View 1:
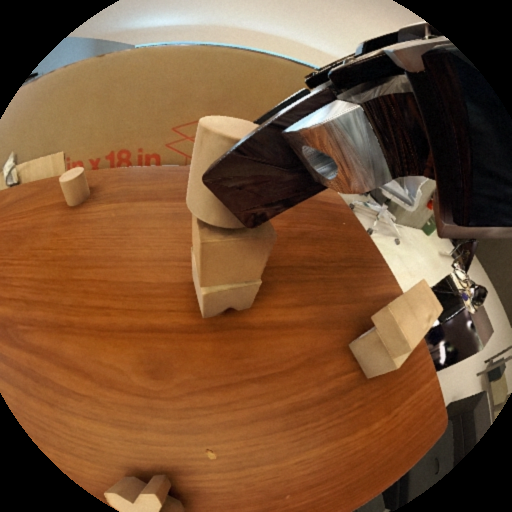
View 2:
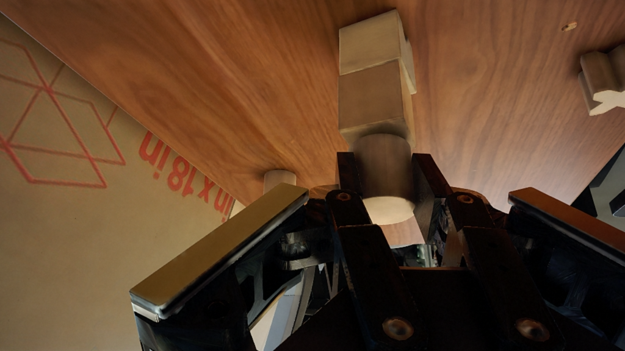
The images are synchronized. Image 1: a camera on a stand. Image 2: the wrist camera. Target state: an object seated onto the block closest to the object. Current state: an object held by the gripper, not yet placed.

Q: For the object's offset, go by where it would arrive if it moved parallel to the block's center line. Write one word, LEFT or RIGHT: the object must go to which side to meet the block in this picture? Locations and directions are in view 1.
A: RIGHT
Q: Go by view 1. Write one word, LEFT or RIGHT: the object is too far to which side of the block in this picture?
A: LEFT
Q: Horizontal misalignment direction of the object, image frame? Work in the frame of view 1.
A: left
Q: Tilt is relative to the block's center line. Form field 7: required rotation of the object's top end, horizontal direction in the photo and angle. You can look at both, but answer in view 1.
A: Left, 6°
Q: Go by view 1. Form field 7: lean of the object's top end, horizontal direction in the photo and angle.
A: Right, 6°
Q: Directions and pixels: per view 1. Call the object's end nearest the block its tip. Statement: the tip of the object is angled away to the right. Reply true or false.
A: false
